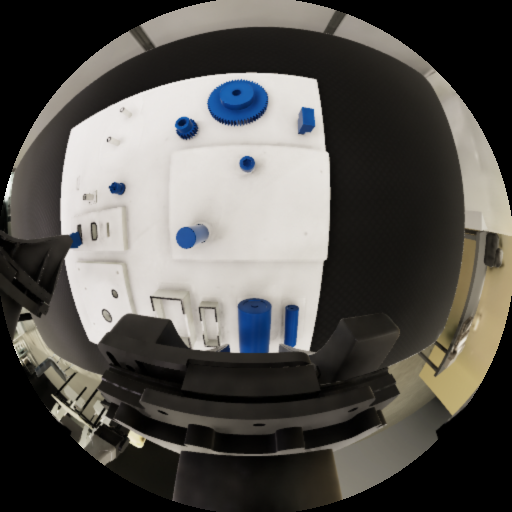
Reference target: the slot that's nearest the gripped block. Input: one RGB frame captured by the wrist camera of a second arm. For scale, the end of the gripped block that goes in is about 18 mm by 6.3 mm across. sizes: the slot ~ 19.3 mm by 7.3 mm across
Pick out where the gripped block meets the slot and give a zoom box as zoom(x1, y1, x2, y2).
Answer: zoom(30, 200, 130, 300)
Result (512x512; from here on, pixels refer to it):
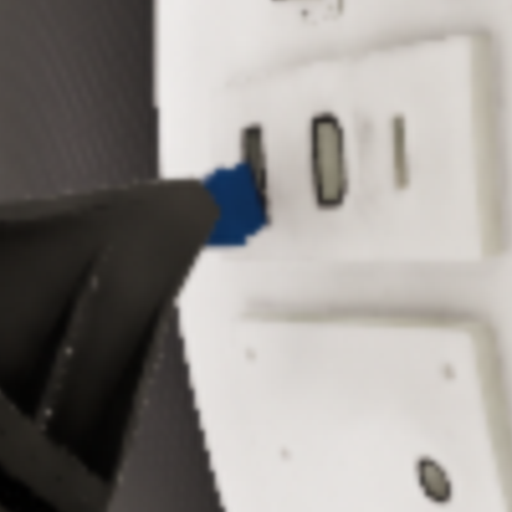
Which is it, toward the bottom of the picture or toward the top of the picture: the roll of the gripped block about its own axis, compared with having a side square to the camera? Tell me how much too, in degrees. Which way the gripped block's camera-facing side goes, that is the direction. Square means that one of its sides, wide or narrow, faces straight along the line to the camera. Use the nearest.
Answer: Unclear from this view: somewhere between 14° up and 20° down. I'd look again from closer, or from another side.
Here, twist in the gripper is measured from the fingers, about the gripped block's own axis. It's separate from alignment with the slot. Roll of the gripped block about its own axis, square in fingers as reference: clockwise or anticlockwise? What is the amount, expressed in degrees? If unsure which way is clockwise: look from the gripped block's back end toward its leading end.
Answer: Hard to tell from this view: somewhere between 14° clockwise and 20° anticlockwise. I'd look again from closer, or from another side.
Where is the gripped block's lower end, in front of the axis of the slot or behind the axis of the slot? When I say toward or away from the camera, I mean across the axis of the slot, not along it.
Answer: In front
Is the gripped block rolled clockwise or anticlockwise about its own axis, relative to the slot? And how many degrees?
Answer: Hard to tell from this view: probably between 9° clockwise and 25° anticlockwise. I'd look again from closer, or from another side.
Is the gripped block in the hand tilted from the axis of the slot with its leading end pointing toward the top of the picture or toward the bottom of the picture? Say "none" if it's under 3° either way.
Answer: Up
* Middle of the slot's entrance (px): (253, 170)
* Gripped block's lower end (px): (255, 194)
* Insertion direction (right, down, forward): [-0.01, -0.21, 0.98]
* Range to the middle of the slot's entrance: 28.6 cm
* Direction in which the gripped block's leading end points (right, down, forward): [0.00, -0.39, 0.92]
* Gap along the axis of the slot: 7 mm
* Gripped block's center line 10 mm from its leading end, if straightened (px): (227, 200)
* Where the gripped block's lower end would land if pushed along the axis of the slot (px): (275, 190)
